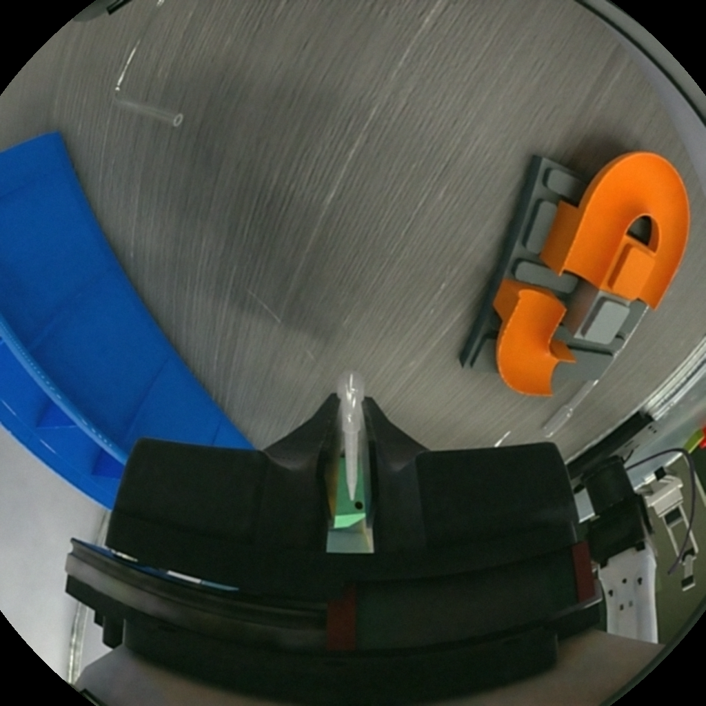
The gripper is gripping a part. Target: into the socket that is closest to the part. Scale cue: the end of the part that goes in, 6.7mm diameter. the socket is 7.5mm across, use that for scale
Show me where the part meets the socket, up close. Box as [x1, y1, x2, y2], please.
[300, 460, 400, 560]
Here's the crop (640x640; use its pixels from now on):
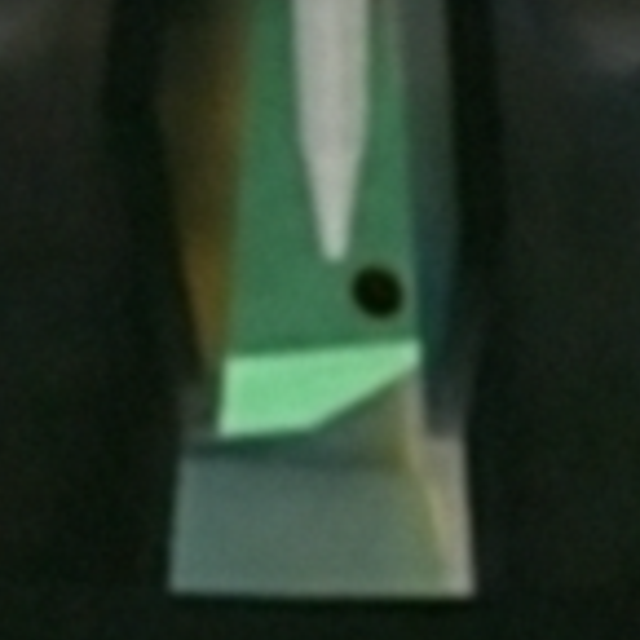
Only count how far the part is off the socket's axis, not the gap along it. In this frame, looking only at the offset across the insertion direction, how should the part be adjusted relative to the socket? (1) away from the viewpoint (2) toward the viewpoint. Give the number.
1
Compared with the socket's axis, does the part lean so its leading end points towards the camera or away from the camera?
away
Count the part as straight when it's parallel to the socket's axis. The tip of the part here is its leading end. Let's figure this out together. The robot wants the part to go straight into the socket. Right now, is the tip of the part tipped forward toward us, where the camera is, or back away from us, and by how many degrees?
Back away from us, 19 degrees.
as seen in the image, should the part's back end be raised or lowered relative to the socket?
it should be lowered.
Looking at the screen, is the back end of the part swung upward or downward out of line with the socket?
upward
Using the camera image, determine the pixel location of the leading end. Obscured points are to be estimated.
[334, 250]
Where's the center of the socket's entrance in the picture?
[377, 292]
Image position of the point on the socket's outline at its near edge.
[358, 306]
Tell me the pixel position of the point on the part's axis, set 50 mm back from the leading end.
[332, 103]
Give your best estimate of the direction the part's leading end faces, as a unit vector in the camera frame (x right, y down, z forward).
[0.00, 0.73, 0.68]
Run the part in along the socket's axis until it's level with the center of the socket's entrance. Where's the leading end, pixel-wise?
[326, 255]
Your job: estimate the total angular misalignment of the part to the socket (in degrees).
24 degrees
